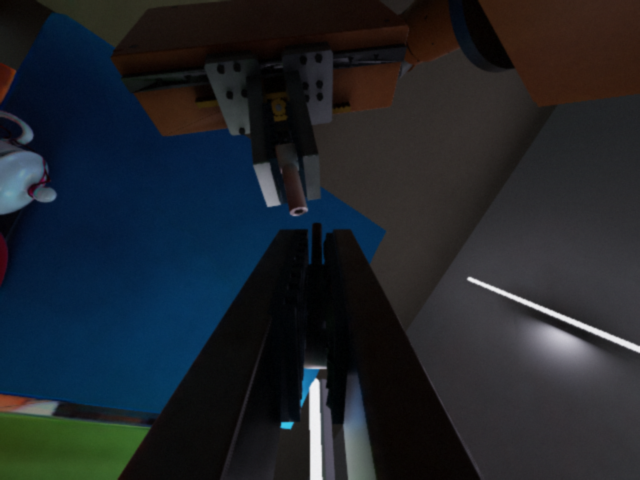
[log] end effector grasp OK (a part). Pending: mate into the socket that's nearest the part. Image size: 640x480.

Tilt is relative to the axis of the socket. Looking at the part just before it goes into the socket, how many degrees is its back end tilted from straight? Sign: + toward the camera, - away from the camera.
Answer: +2.0°
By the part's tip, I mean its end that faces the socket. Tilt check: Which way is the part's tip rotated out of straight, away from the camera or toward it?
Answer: The tip is rotated 2.0° away from the camera.
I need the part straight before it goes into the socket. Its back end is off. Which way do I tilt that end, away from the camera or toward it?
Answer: Away from the camera.
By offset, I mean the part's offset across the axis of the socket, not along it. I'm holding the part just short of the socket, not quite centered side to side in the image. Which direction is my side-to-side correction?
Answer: Leftward.
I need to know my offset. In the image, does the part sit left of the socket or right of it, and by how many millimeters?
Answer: Right of it, 5.3 mm
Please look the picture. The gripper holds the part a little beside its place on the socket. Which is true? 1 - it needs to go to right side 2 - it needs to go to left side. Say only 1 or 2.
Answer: 2
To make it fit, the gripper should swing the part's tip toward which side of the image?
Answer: Left
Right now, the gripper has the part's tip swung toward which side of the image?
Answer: Right
